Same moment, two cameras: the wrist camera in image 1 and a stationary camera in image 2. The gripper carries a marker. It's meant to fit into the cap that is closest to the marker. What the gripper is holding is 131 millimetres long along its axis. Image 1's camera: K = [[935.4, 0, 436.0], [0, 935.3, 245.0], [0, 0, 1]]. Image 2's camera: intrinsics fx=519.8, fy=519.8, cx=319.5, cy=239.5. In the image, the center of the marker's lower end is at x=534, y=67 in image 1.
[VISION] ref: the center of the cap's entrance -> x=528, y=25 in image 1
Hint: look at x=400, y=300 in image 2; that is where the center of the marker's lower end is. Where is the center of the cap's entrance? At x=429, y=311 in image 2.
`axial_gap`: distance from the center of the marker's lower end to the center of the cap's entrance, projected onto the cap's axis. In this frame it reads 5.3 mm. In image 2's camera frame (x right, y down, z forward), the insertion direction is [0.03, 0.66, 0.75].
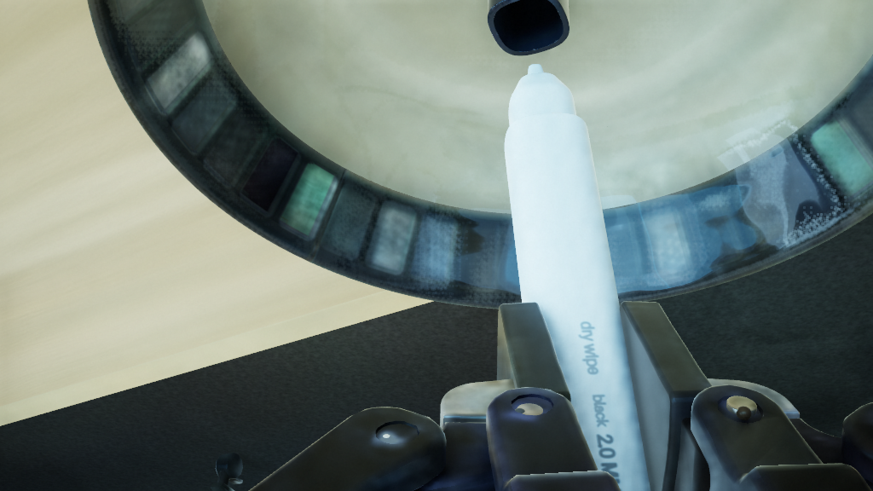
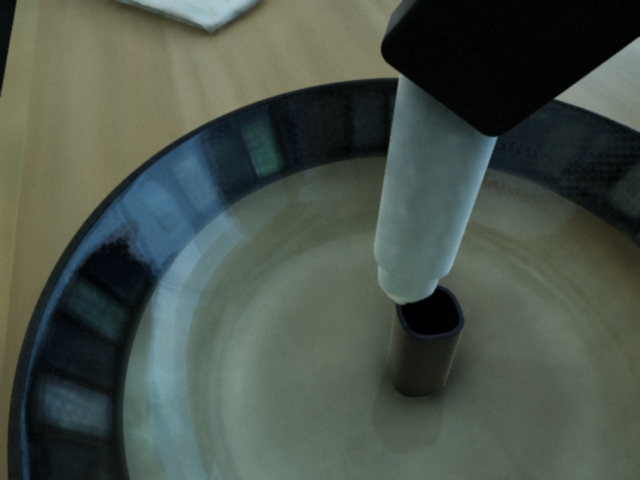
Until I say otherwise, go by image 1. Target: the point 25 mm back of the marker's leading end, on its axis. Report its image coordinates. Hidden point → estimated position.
x=545, y=142
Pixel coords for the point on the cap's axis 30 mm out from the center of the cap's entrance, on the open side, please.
x=530, y=119
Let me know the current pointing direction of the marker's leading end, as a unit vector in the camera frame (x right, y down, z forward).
[-0.03, -0.78, 0.62]
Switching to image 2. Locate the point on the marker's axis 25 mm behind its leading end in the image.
x=413, y=246
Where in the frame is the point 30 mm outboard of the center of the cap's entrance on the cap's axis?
x=445, y=239
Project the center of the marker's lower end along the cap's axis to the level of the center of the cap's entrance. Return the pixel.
x=399, y=311
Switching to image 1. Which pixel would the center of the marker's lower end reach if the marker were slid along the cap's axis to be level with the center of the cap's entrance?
x=534, y=51
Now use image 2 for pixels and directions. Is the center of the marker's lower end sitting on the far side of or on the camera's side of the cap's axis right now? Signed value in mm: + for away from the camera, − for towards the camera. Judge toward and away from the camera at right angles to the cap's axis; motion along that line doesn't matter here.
-2.3
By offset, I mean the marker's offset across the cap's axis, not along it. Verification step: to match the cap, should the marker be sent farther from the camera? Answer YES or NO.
YES
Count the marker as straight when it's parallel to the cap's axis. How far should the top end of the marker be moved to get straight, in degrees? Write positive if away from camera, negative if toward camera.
+4°
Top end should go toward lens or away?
away
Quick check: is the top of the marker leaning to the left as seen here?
No.
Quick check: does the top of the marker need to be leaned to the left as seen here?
Yes.
